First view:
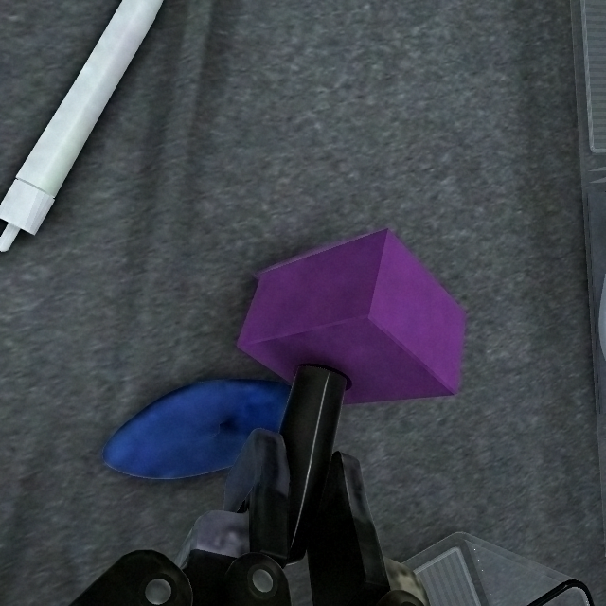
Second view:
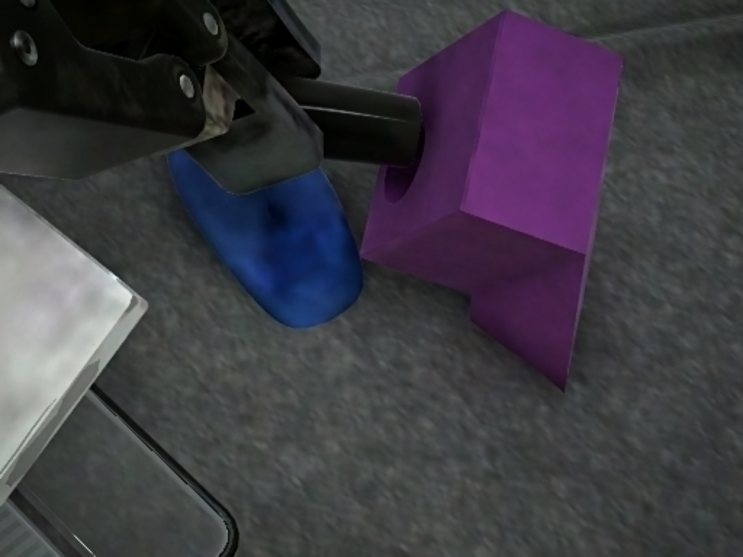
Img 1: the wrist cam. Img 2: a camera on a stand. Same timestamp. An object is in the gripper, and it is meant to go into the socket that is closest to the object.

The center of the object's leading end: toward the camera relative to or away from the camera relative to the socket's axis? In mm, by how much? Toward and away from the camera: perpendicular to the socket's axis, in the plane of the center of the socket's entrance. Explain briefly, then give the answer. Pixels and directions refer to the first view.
The first view: leading end at [322, 373], socket at [322, 378]
The second view: leading end at [411, 133], socket at [404, 161]
Let g be the gap along the axis, d the offset away from the first view's camera, and s the offset to the right in the first view
s ≈ -0.3 mm
In the first view it looks -1.2 mm out along the axis: 0.92 g + 0.4 d = -1.2
In the second view it looks -5.9 mm across the axis (down is positive): 0.9 d + 0.44 s = -5.9
Solving: g = 1.5 mm, d = -6.4 mm
Answer: Toward, 6.4 mm

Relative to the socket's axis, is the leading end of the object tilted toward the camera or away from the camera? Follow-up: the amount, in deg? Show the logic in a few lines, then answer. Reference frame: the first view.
If it were straight, the object would be seen about 66° from end-on
It's seen about 79° from end-on
Its rear end leans 79 - 66 = 13° away from the camera, so its leading end points toward the camera
Answer: Toward, 13°

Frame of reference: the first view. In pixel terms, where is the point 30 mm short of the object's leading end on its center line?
[294, 482]

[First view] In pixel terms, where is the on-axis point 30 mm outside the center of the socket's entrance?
[296, 479]

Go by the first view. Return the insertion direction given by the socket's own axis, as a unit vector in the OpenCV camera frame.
[0.25, -0.82, 0.51]

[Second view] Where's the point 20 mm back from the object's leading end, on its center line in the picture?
[314, 119]

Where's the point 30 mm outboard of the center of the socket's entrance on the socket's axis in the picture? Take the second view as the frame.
[268, 113]

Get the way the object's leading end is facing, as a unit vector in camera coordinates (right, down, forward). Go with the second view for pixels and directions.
[0.97, 0.12, 0.23]

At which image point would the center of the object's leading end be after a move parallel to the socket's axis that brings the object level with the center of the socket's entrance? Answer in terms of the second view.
[418, 135]

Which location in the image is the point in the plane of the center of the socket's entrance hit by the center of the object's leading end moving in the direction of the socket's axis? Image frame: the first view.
[323, 368]

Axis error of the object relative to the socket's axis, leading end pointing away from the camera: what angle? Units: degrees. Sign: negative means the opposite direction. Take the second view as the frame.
-5
